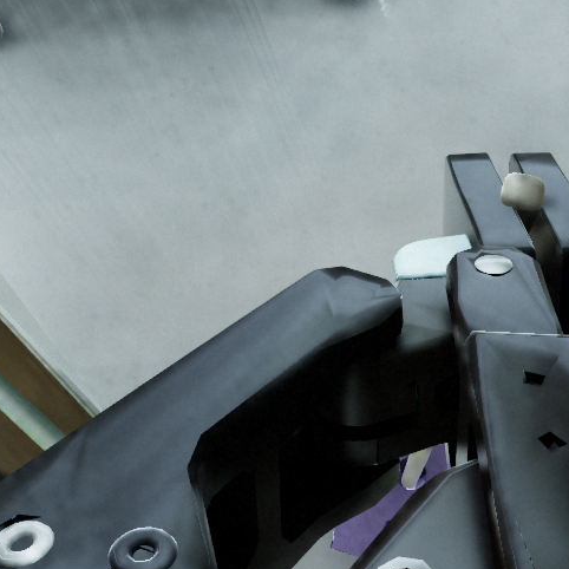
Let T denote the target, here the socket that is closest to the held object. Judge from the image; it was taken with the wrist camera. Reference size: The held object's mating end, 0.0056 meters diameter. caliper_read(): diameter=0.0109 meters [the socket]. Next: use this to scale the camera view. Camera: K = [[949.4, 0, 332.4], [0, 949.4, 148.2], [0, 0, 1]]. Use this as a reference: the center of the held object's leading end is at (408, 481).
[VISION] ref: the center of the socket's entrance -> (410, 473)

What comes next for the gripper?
Swing the held object's back end 7° left and 19° toward the bottom of the picture, pivoting on its leading end. Shift the held object 1.9 mm toward the top of the picture. Then guide it straight in.

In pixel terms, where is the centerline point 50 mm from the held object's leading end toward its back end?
(421, 449)

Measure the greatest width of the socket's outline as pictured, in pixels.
33 px

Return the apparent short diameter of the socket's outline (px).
31 px

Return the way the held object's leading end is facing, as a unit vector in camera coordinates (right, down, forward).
[-0.01, 0.50, 0.87]

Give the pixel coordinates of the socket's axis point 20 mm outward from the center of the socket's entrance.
(408, 482)

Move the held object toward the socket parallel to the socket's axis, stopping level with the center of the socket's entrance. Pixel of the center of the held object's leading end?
(409, 479)

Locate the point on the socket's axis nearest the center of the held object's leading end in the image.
(410, 475)

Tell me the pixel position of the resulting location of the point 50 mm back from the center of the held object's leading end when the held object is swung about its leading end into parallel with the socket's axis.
(400, 506)
